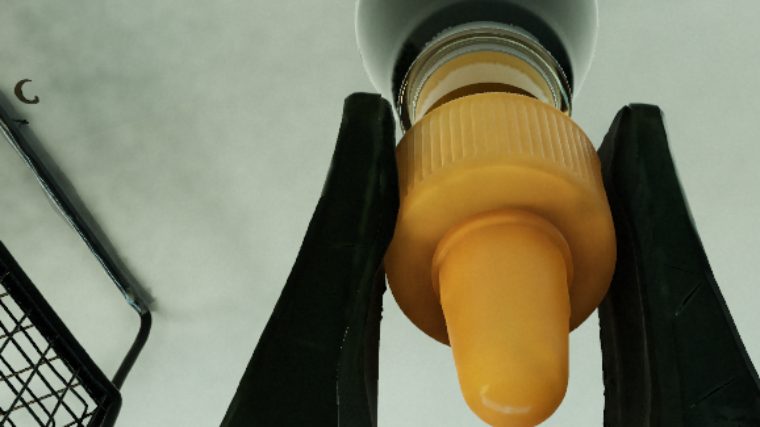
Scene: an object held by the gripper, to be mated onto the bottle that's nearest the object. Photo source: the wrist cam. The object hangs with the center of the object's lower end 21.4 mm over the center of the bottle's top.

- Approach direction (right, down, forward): [-0.05, -0.43, 0.90]
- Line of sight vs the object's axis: 30°
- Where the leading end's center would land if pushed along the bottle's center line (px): (488, 131)

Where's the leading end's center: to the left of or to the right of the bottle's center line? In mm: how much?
Right, 0.4 mm

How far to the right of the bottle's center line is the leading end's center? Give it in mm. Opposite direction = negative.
+0.4

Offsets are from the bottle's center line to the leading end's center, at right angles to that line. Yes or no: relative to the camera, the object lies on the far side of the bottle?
No

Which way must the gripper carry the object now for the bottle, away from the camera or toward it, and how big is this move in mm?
Away from the camera, 4.1 mm.

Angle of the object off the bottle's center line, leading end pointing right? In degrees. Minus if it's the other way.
-1
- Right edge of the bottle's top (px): (565, 146)
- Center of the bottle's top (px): (487, 153)
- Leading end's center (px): (493, 191)

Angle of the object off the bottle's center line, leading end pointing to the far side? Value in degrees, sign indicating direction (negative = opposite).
-2

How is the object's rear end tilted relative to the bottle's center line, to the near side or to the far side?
Far side
